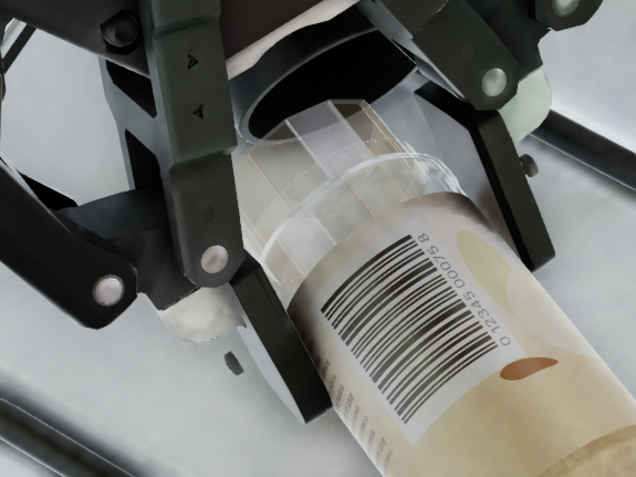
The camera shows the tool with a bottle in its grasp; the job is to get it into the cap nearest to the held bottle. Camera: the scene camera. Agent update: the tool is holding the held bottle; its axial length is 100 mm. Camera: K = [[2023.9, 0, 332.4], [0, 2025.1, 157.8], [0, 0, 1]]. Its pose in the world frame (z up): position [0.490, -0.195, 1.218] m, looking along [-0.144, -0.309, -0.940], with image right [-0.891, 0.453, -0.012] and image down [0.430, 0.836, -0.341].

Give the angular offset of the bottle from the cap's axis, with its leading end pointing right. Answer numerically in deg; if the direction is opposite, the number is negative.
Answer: -9
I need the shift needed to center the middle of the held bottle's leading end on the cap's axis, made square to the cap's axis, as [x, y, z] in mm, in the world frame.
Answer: [-14.2, 0.0, 4.6]
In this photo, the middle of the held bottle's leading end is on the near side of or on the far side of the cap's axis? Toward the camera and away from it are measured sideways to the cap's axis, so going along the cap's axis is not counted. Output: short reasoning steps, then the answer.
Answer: Leading end at [299, 168], cap at [338, 84]
Gap along the axis ≈ 10.6 mm
Pushed straight in, it lands at [275, 123]
Its miss has a component of 4.1 px to the far side
Scale that way ≈ 1.7 px/mm
Offset = 4.1 / 1.7 = 2.4 mm
=> Far side
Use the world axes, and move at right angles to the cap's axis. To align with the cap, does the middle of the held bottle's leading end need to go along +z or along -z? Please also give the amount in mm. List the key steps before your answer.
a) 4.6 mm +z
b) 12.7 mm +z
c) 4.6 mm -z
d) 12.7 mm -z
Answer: Move right ≈ 14.7 mm, along [-0.99, 0.00, 0.15]
Move to the far side ≈ -2.4 mm, along [-0.15, 0.00, -0.99]
z: 14.7 × 0.15 + -2.4 × -0.99 = 4.6 mm
=> a
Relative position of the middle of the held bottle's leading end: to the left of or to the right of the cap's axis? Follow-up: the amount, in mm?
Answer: Left, 14.7 mm
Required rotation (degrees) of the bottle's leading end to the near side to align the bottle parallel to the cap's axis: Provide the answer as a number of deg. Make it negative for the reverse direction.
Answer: 11
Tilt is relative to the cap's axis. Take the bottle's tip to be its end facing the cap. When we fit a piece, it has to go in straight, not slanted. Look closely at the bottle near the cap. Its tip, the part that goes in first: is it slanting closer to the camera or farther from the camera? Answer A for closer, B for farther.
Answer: B
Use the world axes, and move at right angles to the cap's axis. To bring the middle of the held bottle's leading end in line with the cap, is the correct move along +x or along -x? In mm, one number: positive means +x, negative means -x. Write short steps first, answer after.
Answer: Move right ≈ 14.7 mm, along [-0.99, 0.00, 0.15]
Move to the far side ≈ -2.4 mm, along [-0.15, 0.00, -0.99]
x: 14.7 × -0.99 + -2.4 × -0.15 = -14.2 mm
=> -14.2
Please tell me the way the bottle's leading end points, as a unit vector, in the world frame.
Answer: [0.12, -0.97, -0.20]
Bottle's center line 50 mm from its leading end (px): [444, 356]
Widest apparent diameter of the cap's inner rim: 203 px
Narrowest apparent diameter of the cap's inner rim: 69 px
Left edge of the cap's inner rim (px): [249, 133]
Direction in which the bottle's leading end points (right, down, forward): [-0.54, -0.69, 0.48]
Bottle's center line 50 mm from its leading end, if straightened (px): [417, 390]
